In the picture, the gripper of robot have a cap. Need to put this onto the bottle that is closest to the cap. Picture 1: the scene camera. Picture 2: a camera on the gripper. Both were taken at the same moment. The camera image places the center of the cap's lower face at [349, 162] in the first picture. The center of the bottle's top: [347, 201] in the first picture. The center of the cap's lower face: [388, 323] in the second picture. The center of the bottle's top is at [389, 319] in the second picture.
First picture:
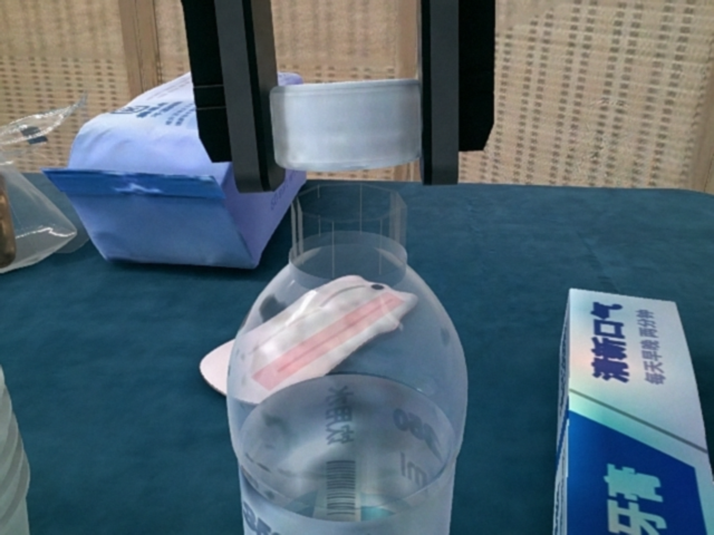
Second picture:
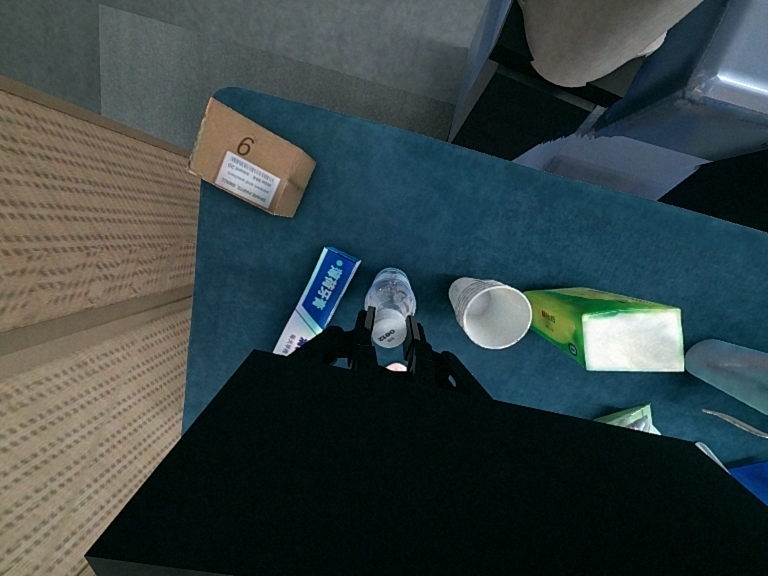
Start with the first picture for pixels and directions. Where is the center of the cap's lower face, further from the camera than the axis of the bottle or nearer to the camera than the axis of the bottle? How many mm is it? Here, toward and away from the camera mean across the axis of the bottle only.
further, 0.3 mm

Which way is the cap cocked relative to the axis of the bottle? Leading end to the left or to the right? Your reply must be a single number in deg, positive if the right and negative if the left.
3

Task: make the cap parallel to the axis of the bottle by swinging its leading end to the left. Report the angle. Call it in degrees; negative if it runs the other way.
3

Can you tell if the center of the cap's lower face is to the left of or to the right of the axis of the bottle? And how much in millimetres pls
right, 0.3 mm

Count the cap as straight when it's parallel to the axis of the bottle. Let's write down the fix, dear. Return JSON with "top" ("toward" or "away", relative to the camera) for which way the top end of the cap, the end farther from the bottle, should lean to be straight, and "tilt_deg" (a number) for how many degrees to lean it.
{"top": "toward", "tilt_deg": 11}

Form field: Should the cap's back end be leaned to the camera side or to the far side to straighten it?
The back end should be leaned 11° to the camera side.
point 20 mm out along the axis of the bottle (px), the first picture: [348, 107]
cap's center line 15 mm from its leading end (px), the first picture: [345, 87]
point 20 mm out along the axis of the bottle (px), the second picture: [388, 328]
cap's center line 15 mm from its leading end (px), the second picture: [388, 333]
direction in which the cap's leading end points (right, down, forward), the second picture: [0.02, -0.41, 0.91]
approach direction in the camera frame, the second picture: [0.05, -0.23, 0.97]
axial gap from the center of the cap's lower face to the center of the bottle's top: 8.6 mm
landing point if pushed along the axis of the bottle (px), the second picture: [388, 319]
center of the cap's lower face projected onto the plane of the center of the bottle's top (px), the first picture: [349, 200]

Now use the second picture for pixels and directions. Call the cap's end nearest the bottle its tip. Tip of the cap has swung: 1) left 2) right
1

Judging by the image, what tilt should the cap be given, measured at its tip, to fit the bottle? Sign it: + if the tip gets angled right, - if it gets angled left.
2°
